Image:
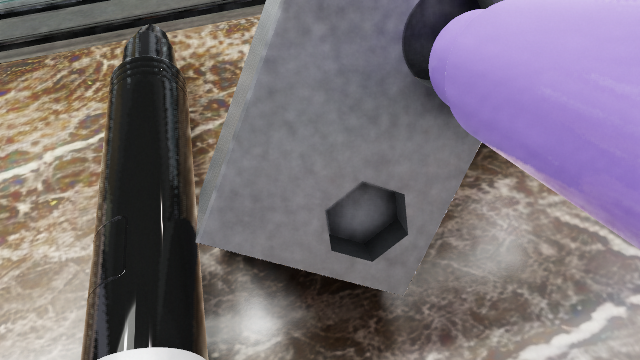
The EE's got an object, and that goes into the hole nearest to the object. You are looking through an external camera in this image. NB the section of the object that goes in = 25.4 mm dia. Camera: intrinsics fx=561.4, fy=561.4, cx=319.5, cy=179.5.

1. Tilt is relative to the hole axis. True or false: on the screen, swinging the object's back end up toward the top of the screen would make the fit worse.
True
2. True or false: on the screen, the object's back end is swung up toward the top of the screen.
True
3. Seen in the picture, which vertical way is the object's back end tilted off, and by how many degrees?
Up, 3°
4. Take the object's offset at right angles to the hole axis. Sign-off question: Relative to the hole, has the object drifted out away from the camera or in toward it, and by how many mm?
Out away from the camera, 6.9 mm
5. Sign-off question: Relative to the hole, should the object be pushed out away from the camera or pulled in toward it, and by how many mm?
In toward the camera, 6.9 mm
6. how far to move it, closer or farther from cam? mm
closer, 6.9 mm
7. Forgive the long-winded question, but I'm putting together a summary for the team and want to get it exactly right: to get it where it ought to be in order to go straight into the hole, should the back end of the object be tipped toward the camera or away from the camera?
Away
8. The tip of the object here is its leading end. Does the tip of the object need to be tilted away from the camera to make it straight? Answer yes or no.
no
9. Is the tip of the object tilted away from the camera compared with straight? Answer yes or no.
yes
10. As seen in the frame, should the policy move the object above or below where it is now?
Above
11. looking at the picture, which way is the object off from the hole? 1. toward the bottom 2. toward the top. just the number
1
